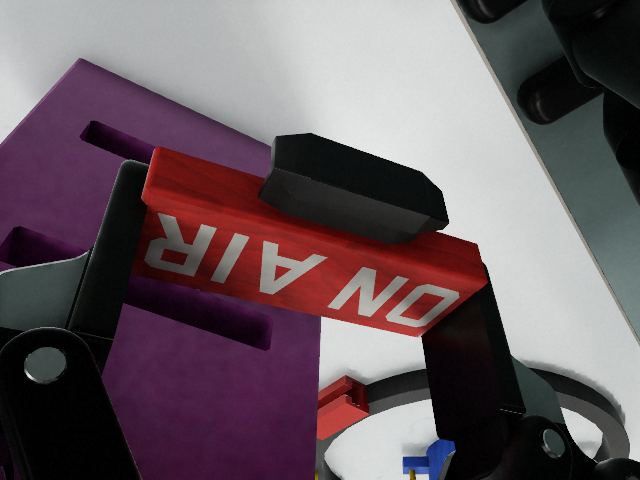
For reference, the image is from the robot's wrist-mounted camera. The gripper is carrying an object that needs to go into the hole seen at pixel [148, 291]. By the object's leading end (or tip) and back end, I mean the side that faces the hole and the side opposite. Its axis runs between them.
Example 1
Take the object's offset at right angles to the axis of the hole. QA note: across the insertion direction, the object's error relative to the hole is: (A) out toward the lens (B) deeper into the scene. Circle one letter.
A

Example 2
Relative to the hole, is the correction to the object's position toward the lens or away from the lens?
Away from the lens

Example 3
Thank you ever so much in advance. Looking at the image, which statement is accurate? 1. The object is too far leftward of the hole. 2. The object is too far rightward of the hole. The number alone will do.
2

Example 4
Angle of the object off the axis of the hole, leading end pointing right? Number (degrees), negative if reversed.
1.3

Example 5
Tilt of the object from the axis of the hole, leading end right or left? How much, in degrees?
1.3 deg right

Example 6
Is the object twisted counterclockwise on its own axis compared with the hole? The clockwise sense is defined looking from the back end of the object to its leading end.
yes

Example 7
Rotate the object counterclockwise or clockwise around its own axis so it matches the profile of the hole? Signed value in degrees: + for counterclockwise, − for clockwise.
-6.9

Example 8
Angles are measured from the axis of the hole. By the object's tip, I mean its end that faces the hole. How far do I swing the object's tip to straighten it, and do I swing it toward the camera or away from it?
7.3°, toward the camera

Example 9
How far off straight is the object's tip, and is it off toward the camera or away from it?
7.3°, away from the camera
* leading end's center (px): x=286, y=289
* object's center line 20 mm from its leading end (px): x=321, y=241
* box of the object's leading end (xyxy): [118, 230, 420, 341]
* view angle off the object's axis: 39.0 deg
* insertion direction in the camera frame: [-0.47, 0.64, 0.60]
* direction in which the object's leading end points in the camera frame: [-0.42, 0.58, 0.70]
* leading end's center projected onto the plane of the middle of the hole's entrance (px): x=236, y=357
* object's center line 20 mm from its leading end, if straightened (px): x=326, y=235
